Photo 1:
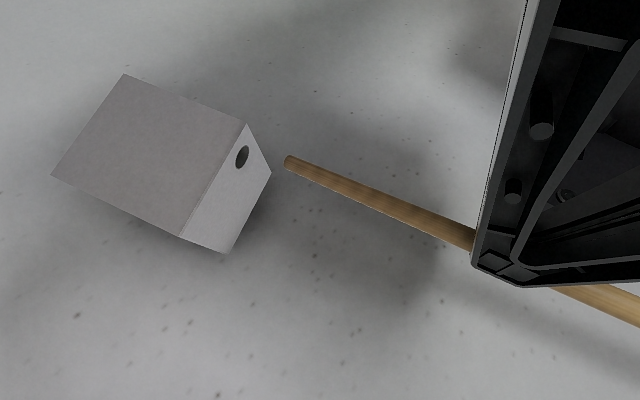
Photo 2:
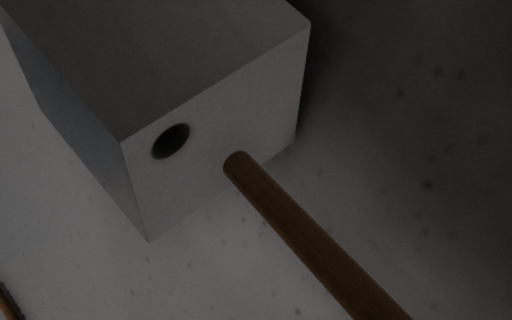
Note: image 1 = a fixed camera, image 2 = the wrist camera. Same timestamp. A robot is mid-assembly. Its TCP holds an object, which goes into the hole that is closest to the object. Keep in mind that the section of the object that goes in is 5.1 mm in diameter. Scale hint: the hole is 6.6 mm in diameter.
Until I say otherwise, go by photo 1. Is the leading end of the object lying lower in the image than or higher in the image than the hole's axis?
Higher

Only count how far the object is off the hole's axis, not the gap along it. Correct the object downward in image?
Yes

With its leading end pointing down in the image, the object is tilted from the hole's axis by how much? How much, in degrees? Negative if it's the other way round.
-1

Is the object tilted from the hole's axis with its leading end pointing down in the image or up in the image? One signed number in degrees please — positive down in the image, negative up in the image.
-1

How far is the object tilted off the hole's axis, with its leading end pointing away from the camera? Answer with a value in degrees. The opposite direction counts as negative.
0

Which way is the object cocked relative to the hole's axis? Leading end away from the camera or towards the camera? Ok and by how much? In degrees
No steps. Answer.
0°

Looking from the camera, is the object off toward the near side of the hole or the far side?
Far side

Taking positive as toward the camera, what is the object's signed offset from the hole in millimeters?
-4 mm
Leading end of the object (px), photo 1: (285, 160)
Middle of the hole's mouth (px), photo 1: (242, 157)
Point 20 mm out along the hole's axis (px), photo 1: (307, 184)
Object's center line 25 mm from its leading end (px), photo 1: (366, 195)
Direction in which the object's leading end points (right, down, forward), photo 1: [-0.90, -0.40, 0.16]
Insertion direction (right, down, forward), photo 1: [-0.91, -0.39, 0.16]
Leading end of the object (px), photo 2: (231, 158)
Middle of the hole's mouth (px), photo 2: (171, 141)
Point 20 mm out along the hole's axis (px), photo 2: (258, 237)
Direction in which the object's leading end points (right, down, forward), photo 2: [-0.64, -0.67, 0.38]
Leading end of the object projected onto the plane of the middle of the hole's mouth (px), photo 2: (185, 110)
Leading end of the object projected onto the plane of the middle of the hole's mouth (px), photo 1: (253, 147)
